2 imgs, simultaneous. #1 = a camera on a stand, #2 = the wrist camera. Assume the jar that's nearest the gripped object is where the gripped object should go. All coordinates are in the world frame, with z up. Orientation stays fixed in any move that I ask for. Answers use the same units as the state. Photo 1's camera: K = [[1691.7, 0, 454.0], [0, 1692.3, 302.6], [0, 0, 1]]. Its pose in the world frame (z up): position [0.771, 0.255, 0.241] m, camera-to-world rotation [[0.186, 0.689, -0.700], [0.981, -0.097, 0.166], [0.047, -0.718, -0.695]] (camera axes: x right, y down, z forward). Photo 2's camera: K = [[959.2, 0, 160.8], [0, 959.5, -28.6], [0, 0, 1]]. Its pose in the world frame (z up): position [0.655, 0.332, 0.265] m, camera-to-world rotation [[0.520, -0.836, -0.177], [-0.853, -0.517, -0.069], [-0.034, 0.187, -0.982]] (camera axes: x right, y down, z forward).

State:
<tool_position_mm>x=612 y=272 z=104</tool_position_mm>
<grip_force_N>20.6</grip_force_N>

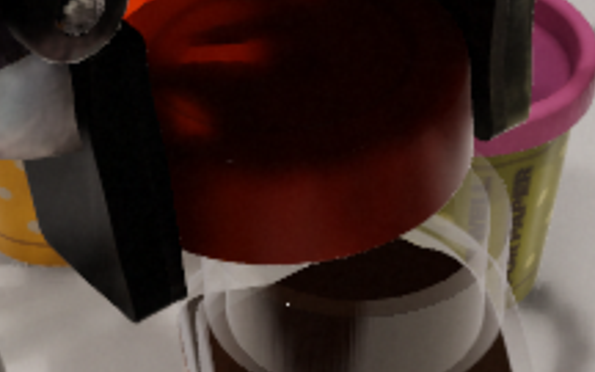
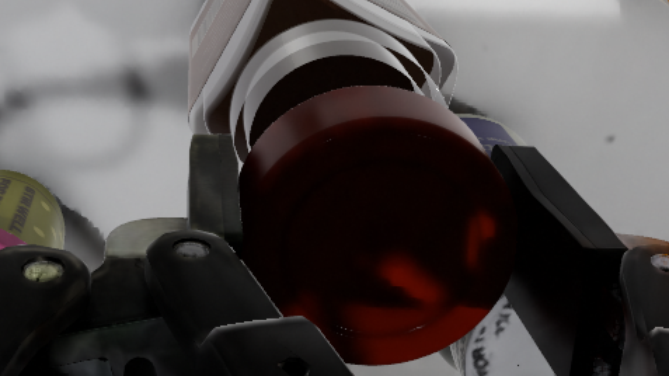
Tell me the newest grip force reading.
20.6 N
